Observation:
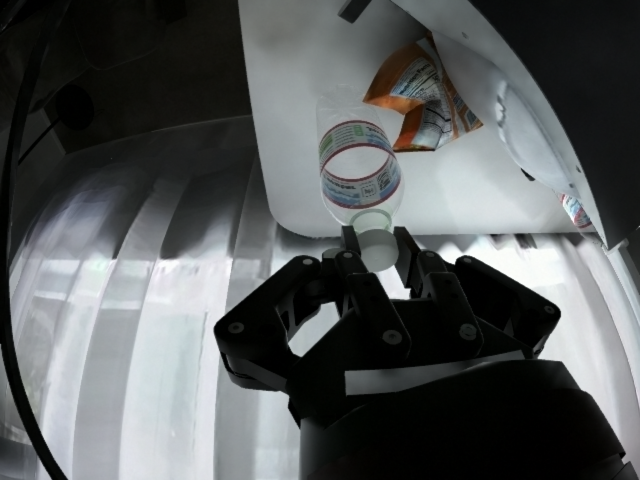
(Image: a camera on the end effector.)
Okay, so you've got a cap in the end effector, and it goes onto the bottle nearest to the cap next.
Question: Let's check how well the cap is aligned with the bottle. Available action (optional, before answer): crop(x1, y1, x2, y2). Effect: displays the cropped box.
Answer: crop(320, 170, 430, 280)
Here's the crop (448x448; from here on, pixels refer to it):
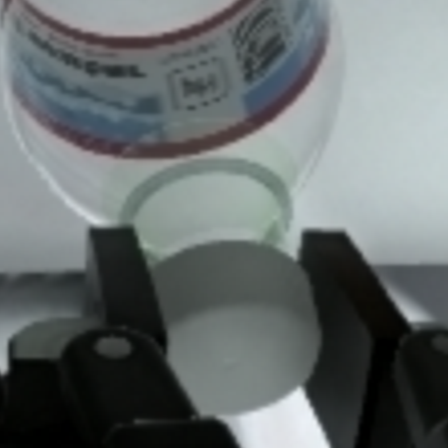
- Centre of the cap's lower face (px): (220, 306)
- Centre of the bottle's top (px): (206, 224)
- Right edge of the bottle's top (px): (293, 208)
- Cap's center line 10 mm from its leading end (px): (229, 358)
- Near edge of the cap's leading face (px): (208, 242)
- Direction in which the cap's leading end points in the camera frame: [0.00, -0.73, 0.68]
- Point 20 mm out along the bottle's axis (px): (225, 326)
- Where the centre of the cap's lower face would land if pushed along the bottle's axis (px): (203, 215)
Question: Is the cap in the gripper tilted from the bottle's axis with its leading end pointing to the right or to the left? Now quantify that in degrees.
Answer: Right, 0.2°
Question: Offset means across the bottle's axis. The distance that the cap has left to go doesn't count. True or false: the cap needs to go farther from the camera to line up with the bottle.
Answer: True
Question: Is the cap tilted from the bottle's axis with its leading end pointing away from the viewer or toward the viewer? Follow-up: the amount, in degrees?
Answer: Away, 5.7°
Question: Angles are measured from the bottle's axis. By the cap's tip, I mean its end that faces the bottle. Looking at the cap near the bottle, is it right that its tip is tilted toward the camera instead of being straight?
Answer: No
